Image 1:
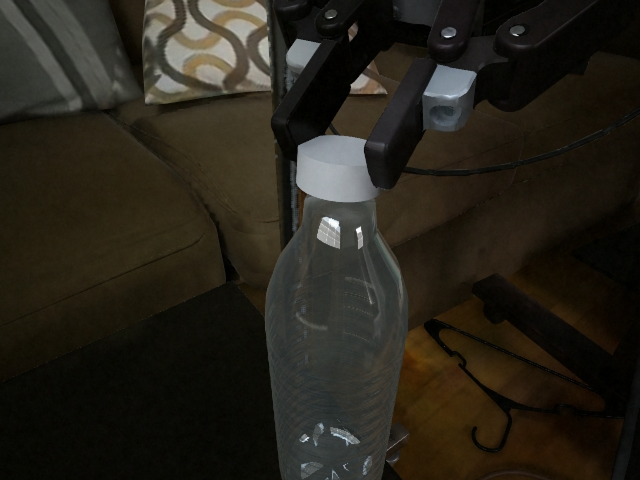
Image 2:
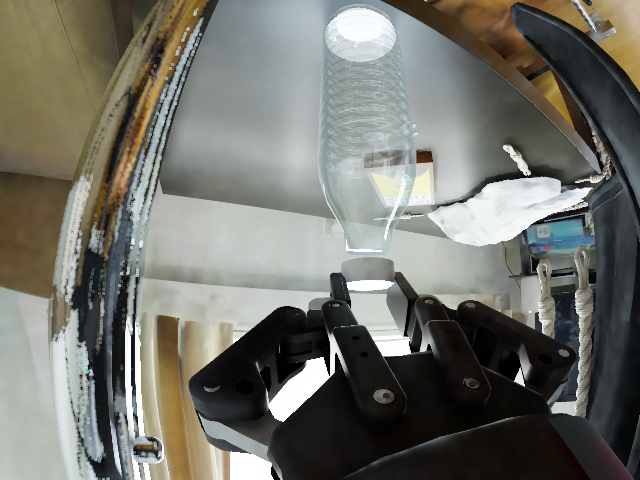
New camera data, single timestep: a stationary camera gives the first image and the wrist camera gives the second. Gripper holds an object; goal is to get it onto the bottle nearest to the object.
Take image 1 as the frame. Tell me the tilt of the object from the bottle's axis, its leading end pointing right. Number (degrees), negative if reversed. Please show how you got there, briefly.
Leading end at (339, 183)
10 mm back along its center line: (342, 155)
If it were straight, that would be at (340, 156)
The difference has a component of 2.0 px right
At about 3.05 px/mm, that's 2.0 / 3.05 = 0.7 mm
Its back end leans asin(0.7 / 10) = 4° that way, so its leading end points left
Answer: -4
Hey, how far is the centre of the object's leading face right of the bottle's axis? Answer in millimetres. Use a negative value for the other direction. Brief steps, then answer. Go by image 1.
Leading end at (339, 183), bottle at (340, 201)
Gap along the axis ≈ 7.1 mm
Pushed straight on, it lands at (338, 201)
Its miss has a component of 1.3 px left
Scale that way ≈ 2.85 px/mm
Offset = 1.3 / 2.85 = 0.5 mm
Answer: -0.5
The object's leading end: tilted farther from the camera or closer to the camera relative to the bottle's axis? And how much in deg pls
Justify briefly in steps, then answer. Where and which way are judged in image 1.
If it were straight, the object would be seen about 61° from end-on
It's seen about 67° from end-on
Its back end leans 67 - 61 = 6° farther from the camera, so its leading end points closer to the camera
Answer: 6° closer
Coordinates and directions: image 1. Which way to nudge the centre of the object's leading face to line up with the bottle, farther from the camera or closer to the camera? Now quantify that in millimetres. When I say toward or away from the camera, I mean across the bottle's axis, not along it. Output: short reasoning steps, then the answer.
Image 1: leading end at (339, 183), bottle at (340, 201)
Image 2: leading end at (367, 264), bottle at (368, 251)
Let g be the gap along the axis, d the offset away from image 1's camera, and s the offset to the right in image 1
s ≈ -0.4 mm
In image 1 it looks 6.0 mm out along the axis: 0.86 g + 0.51 d = 6.0
In image 2 it looks 7.1 mm out along the axis: 0.98 g - 0.17 d - 0.05 s = 7.1
Solving: g = 7.2 mm, d = -0.3 mm
Answer: 0.3 mm farther
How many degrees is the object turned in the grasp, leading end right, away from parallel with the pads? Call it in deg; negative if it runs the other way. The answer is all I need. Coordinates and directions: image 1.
1
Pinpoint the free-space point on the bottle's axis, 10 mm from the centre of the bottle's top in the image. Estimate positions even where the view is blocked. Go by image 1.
(340, 175)
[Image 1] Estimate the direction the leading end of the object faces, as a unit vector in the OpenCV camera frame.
[-0.08, 0.86, 0.51]
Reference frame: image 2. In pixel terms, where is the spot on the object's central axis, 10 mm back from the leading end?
(368, 282)
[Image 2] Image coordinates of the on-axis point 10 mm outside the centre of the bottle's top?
(368, 269)
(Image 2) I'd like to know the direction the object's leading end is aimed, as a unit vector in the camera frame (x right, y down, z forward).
[0.02, -0.94, 0.33]
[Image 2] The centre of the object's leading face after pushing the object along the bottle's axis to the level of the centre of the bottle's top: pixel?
(367, 251)
